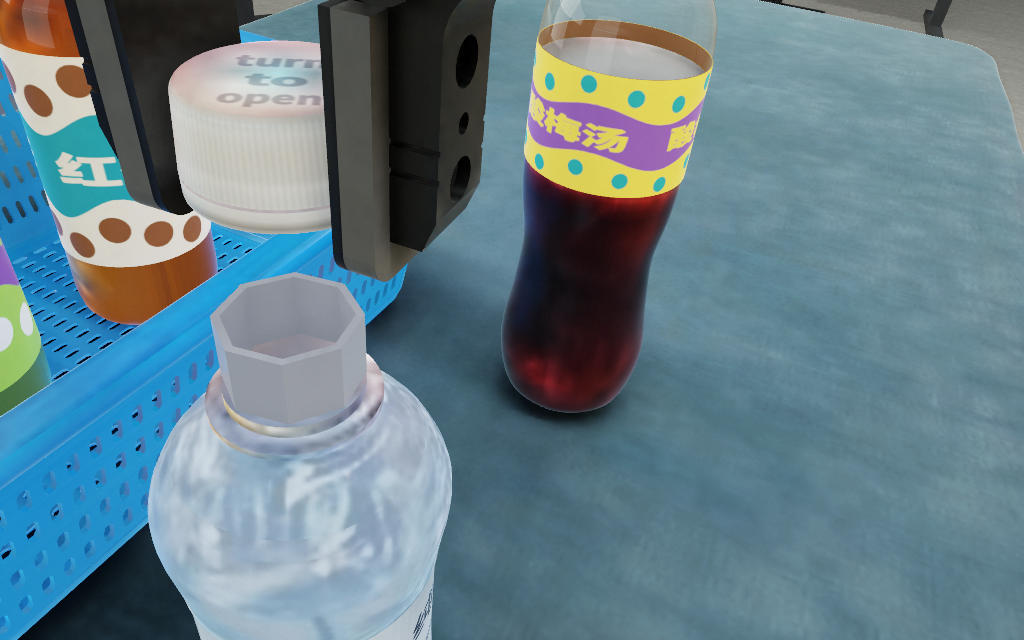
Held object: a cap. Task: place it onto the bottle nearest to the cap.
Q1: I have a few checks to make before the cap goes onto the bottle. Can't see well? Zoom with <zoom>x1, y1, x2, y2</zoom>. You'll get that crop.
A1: <zoom>140, 30, 620, 510</zoom>
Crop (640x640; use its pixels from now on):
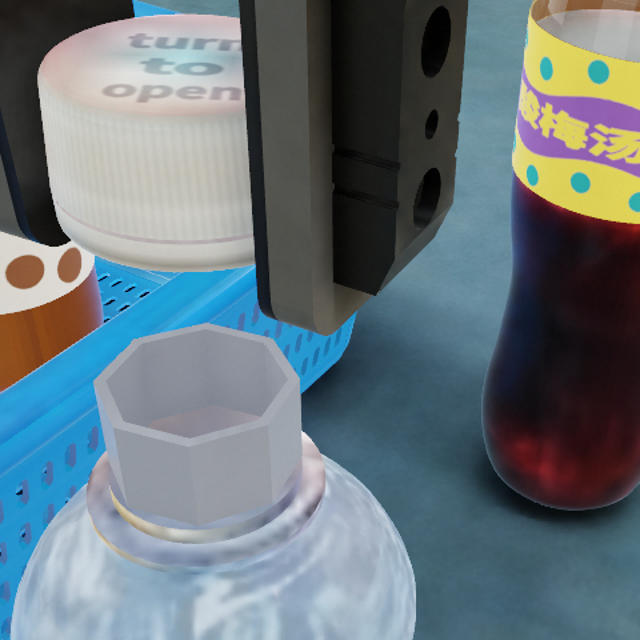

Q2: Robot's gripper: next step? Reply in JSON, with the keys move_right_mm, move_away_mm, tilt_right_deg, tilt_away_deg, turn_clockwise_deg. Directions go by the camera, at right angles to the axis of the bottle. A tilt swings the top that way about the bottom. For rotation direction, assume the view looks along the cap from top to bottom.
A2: {"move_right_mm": -2.6, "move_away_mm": -0.7, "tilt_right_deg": 1, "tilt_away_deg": 0, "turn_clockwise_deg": 0}
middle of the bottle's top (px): [198, 380]
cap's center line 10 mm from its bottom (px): [192, 119]
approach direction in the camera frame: [-0.10, 0.78, 0.62]
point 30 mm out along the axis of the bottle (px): [174, 166]
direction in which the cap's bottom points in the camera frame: [-0.08, 0.78, 0.62]

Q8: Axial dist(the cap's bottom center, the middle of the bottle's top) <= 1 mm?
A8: no
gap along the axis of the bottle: 25.2 mm
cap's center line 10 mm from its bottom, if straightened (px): [194, 119]
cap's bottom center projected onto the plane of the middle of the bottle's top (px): [218, 375]
